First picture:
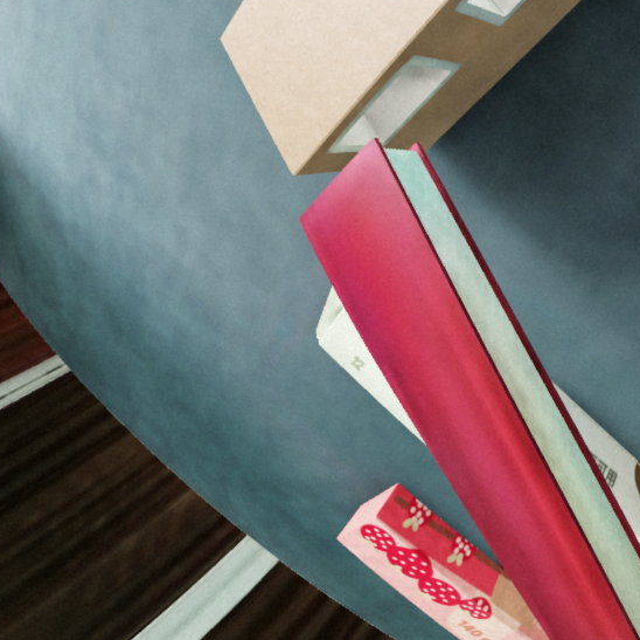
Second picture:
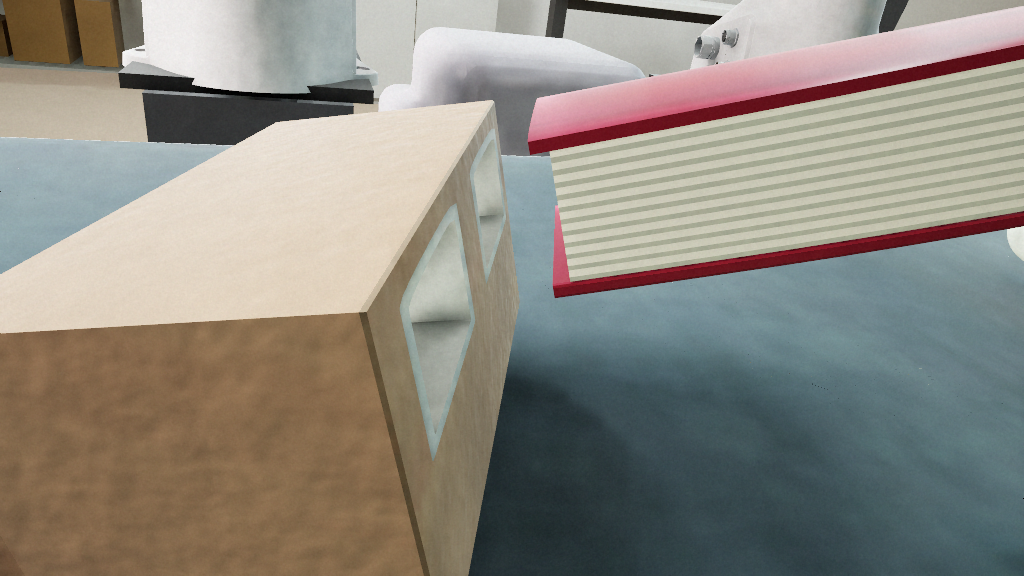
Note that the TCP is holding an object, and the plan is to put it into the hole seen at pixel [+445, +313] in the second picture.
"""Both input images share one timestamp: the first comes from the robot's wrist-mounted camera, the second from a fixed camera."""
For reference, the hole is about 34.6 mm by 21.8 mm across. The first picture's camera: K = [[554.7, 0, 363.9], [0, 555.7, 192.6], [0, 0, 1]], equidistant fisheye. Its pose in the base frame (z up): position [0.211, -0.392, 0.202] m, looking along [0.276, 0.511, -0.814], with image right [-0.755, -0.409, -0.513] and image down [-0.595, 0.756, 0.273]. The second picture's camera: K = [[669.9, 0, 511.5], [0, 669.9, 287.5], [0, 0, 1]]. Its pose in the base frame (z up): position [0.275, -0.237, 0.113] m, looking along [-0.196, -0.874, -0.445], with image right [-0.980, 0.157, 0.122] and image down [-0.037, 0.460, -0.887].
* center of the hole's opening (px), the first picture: (393, 108)
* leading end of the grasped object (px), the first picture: (357, 180)
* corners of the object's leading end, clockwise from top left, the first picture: (371, 135), (419, 141), (346, 217), (296, 219)
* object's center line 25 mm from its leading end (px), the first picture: (405, 262)
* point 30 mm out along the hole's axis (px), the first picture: (448, 191)
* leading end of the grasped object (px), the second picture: (543, 184)
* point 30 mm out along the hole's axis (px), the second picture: (633, 302)
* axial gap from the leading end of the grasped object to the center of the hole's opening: 19 mm
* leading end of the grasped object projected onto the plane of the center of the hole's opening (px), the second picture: (407, 195)
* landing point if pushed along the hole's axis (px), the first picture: (324, 125)
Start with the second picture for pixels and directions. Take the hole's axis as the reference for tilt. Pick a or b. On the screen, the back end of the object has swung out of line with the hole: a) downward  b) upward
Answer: b
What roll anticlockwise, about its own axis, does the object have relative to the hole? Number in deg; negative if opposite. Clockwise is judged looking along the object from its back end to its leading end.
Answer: -3
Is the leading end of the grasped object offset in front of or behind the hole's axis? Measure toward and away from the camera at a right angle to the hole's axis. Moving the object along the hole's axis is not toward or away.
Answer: in front
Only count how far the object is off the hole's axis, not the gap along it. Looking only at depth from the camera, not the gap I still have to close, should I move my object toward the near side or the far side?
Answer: Toward the far side.
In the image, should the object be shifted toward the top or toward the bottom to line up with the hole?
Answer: Toward the bottom
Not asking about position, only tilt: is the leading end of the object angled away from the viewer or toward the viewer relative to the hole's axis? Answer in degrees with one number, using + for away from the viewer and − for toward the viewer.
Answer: -1
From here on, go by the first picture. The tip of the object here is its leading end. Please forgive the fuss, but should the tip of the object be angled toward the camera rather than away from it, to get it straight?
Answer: Yes
